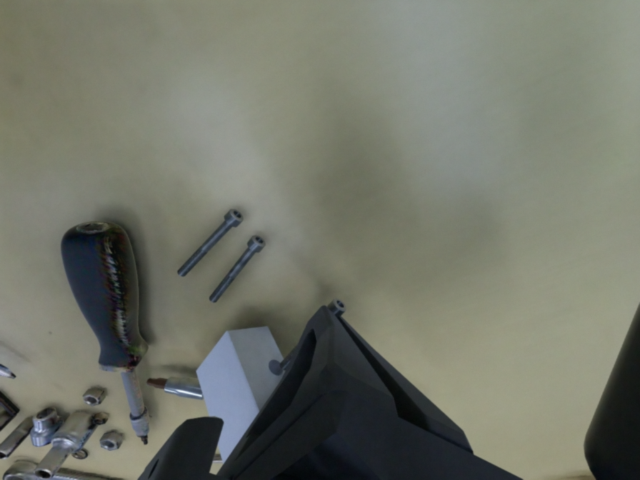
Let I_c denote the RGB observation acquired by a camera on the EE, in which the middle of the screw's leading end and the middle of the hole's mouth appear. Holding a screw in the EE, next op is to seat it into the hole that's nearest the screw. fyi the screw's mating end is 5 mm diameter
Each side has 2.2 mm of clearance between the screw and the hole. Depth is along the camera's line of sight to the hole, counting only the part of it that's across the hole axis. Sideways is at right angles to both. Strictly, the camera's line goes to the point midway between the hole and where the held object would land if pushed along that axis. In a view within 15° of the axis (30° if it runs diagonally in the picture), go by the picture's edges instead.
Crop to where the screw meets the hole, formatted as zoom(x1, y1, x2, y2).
zoom(220, 330, 320, 430)
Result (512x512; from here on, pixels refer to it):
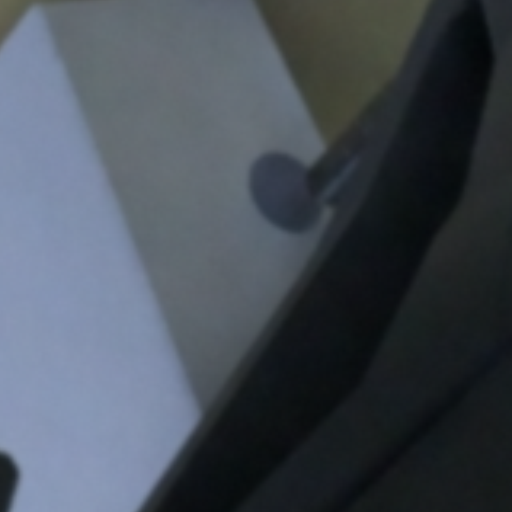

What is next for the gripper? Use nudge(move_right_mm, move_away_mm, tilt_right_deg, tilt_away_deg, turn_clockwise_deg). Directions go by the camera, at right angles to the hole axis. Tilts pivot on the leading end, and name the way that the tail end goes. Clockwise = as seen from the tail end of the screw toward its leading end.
nudge(-2.6, -1.9, 1, -1, 0)

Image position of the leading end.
[322, 188]

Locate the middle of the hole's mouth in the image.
[286, 191]

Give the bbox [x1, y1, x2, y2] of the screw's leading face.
[303, 167, 342, 209]

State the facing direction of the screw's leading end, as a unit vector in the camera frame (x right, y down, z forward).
[-0.59, 0.74, 0.33]

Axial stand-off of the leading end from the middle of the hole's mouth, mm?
2 mm

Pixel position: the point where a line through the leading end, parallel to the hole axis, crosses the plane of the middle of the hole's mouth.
[311, 199]
